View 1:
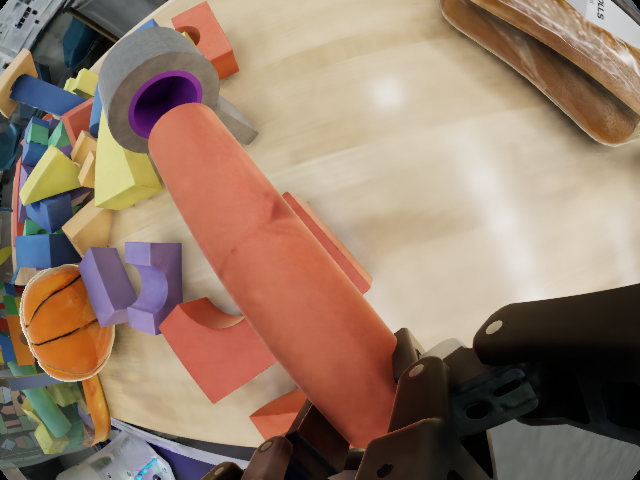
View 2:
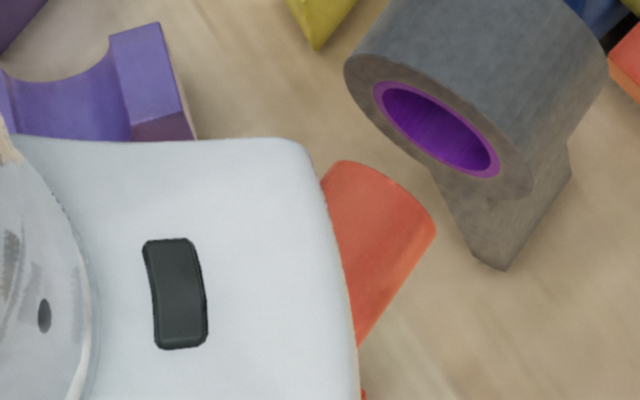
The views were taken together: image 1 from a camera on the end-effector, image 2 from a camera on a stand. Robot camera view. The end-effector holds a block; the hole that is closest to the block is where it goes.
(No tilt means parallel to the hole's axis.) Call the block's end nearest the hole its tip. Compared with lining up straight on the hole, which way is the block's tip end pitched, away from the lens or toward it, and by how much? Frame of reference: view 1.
Away from the lens, 3°
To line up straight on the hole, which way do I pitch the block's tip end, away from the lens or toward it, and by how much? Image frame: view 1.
Toward the lens, 3°
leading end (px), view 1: (183, 135)
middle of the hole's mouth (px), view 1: (166, 106)
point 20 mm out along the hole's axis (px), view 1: (178, 126)
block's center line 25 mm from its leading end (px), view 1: (202, 166)
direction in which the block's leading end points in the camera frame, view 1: [-0.61, -0.76, 0.21]
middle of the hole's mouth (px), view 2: (435, 130)
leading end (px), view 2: (384, 200)
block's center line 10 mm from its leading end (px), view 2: (365, 226)
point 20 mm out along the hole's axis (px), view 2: (399, 181)
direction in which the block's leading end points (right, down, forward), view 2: [0.56, -0.76, 0.33]
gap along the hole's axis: 27.6 mm
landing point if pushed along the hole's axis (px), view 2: (435, 129)
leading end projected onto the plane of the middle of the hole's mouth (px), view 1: (165, 106)
